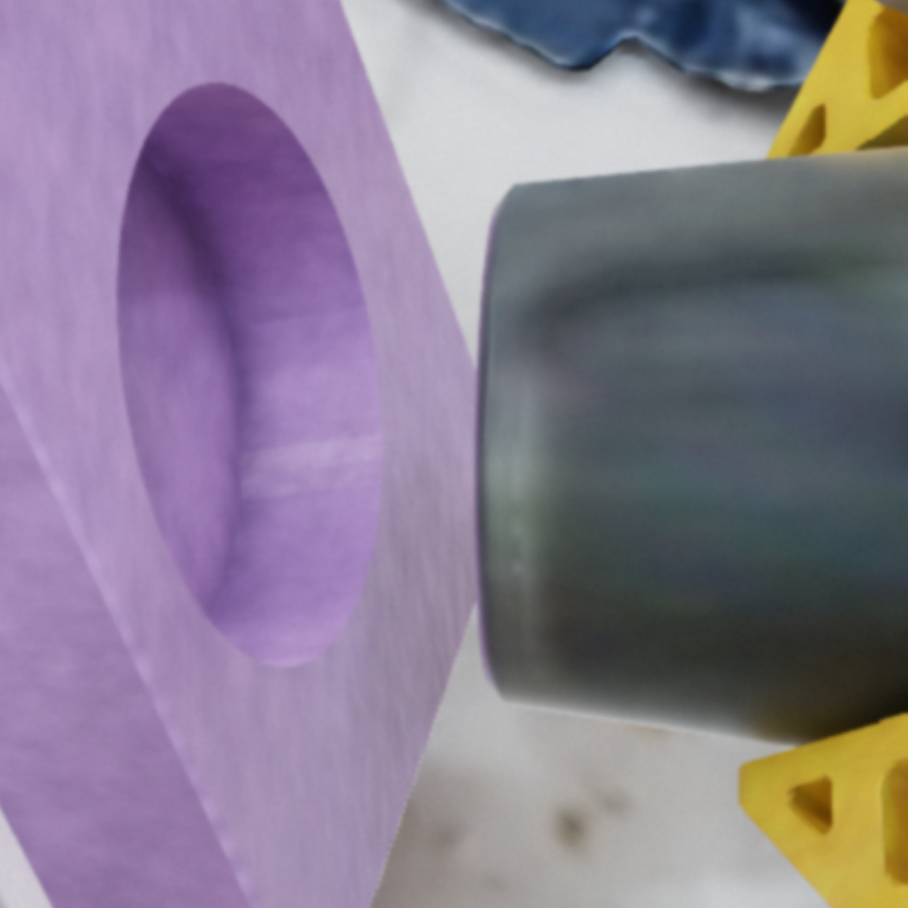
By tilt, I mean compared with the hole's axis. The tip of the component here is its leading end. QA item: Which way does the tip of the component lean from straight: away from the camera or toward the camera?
The tip leans 15° toward the camera.
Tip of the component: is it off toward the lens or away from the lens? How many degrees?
Toward the lens, 15°
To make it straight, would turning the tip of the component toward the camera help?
No
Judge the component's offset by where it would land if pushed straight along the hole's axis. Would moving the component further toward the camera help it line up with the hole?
Yes
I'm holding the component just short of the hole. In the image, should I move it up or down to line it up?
up
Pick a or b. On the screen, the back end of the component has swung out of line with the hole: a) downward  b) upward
a
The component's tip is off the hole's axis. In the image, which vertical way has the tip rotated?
Up
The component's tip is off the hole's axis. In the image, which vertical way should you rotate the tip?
Down
